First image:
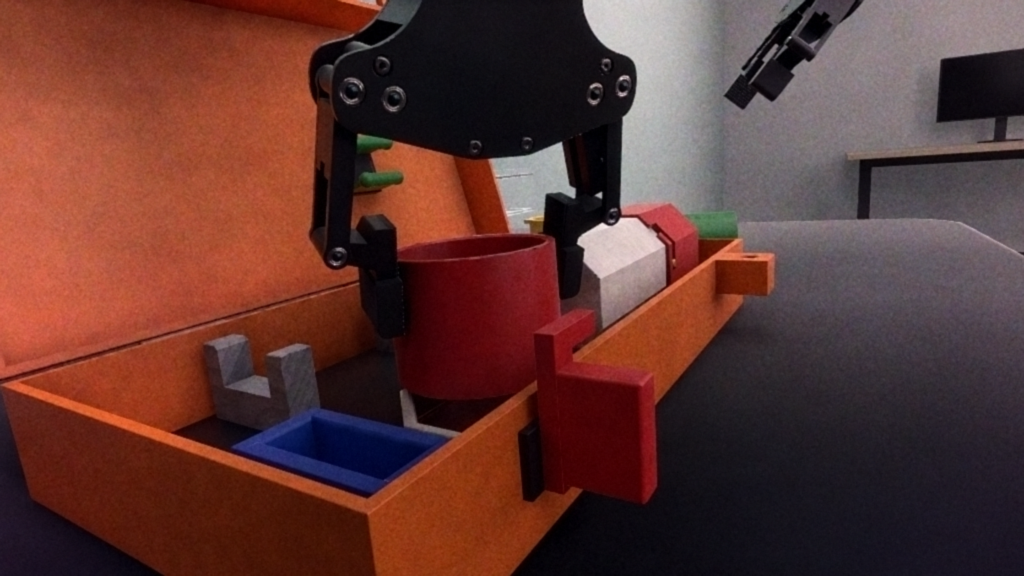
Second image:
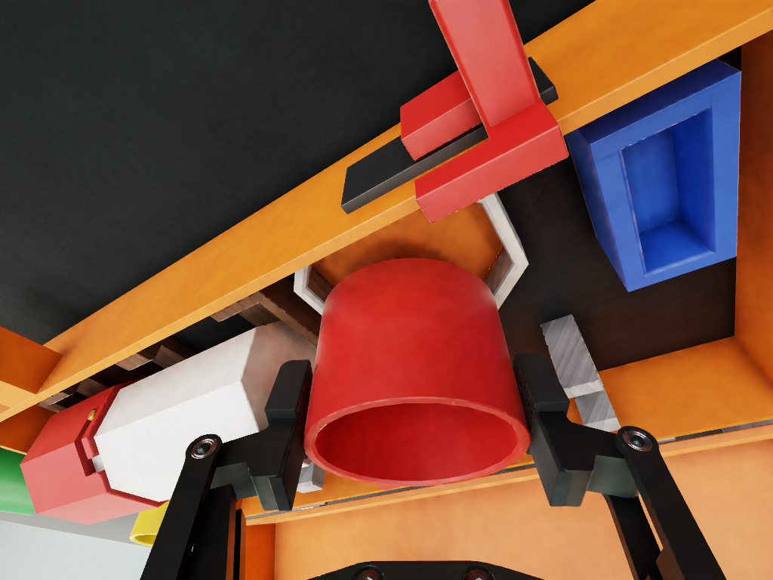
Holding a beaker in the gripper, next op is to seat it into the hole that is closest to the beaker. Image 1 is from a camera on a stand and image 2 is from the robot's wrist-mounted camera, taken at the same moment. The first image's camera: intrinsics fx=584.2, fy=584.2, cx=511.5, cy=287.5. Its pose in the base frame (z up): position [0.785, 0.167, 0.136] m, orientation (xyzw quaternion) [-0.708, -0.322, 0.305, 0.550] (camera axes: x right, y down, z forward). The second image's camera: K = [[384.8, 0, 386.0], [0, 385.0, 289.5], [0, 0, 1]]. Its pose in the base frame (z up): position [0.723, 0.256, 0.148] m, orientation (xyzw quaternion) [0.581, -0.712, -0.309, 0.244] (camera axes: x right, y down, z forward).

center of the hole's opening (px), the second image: (406, 278)
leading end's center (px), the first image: (481, 367)
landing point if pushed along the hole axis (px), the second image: (408, 313)
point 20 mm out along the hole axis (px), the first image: (501, 329)
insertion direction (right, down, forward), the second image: [0.01, -0.72, 0.69]
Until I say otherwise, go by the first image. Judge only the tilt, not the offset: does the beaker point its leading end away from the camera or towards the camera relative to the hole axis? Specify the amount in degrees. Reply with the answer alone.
0°
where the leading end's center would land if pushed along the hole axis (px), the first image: (482, 375)
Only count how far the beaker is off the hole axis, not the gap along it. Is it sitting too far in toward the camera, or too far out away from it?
Too far out away from it
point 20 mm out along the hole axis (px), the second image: (408, 331)
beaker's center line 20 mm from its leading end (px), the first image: (475, 310)
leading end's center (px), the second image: (409, 321)
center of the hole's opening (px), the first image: (506, 389)
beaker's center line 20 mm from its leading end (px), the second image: (411, 374)
